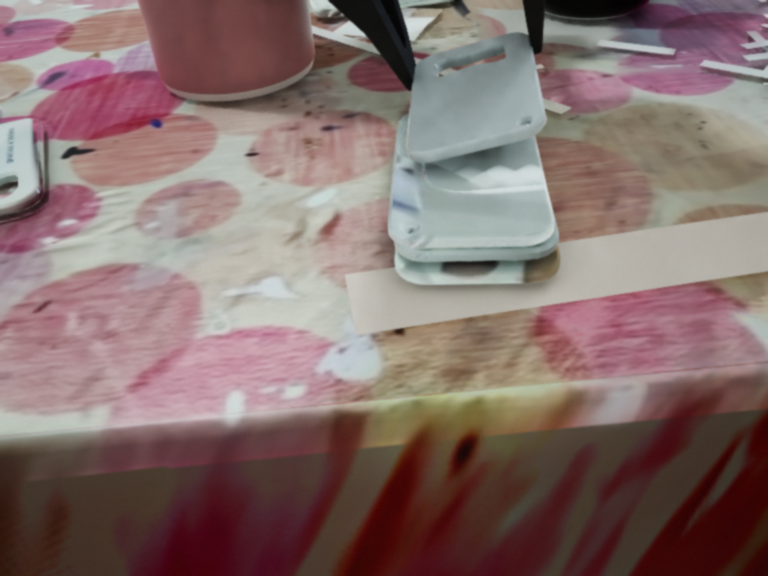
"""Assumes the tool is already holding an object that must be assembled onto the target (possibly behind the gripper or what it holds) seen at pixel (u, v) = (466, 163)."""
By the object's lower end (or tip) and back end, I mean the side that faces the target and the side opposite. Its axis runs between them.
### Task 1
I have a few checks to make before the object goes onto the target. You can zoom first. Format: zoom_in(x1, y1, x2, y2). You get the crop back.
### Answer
zoom_in(250, 0, 640, 390)
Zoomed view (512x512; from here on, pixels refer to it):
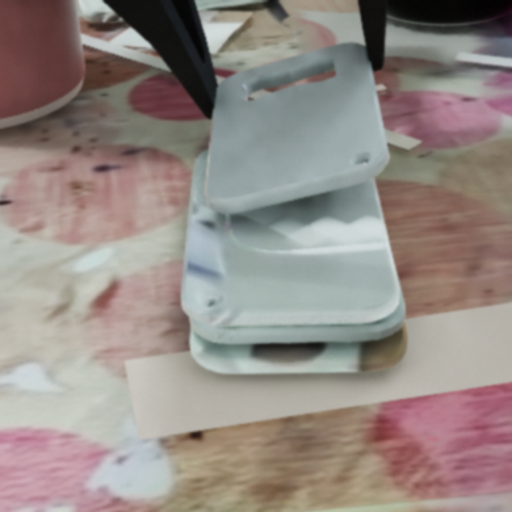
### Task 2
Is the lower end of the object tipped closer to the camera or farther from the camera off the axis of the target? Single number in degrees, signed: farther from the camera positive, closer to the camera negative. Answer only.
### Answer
+2
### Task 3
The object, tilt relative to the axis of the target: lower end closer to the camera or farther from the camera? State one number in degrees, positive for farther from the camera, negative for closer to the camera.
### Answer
+2
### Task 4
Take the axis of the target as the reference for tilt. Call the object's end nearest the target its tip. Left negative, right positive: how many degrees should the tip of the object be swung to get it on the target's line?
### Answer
-14°
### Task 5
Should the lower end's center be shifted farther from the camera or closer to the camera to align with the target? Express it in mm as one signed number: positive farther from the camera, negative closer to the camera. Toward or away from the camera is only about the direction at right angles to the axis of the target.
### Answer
-30
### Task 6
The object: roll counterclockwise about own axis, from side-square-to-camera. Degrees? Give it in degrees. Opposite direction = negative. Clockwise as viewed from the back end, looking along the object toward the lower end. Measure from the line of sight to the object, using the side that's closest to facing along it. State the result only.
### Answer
-5
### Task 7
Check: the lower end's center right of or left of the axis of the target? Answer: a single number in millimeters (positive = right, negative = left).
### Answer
+2
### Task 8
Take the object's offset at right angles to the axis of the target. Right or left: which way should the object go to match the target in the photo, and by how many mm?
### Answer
Left, 2 mm
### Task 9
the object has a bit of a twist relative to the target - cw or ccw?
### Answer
cw
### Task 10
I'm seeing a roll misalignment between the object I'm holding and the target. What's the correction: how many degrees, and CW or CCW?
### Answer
2° CCW
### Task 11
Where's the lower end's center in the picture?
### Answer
(294, 128)
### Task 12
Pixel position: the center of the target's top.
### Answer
(284, 214)
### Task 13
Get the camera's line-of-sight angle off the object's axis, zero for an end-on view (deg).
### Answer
64
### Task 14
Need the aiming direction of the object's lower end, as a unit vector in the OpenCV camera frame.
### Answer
[0.31, 0.72, 0.62]
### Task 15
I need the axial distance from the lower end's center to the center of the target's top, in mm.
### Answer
9
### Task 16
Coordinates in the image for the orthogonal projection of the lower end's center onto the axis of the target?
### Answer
(284, 182)
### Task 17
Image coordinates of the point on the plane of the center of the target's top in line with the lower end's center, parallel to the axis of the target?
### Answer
(293, 159)
